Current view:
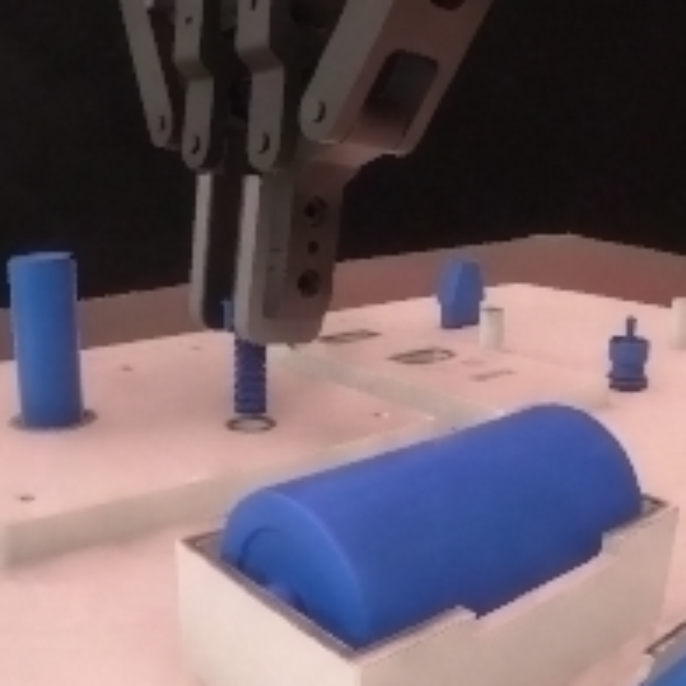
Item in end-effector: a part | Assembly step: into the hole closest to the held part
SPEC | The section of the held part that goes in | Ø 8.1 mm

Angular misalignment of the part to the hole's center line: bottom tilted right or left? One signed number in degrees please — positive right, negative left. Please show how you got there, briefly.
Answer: Bottom at [250, 411]
10 mm back along its center line: [250, 371]
If it were straight, that would be at [249, 371]
The difference has a component of 0.9 px right
At about 4.13 px/mm, that's 0.9 / 4.13 = 0.2 mm
Its rear end leans asin(0.2 / 10) = 1° that way, so its bottom points left
Answer: -1

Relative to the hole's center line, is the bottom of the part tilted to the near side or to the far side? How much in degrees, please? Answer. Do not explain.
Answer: 1 degree to the near side

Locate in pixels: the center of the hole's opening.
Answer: [250, 423]

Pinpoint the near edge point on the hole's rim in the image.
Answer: [250, 429]

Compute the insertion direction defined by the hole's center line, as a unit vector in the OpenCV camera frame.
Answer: [0.03, 0.98, 0.20]

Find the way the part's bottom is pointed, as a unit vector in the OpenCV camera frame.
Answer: [0.01, 0.98, 0.19]

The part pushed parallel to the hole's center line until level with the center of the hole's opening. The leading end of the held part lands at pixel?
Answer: [250, 415]
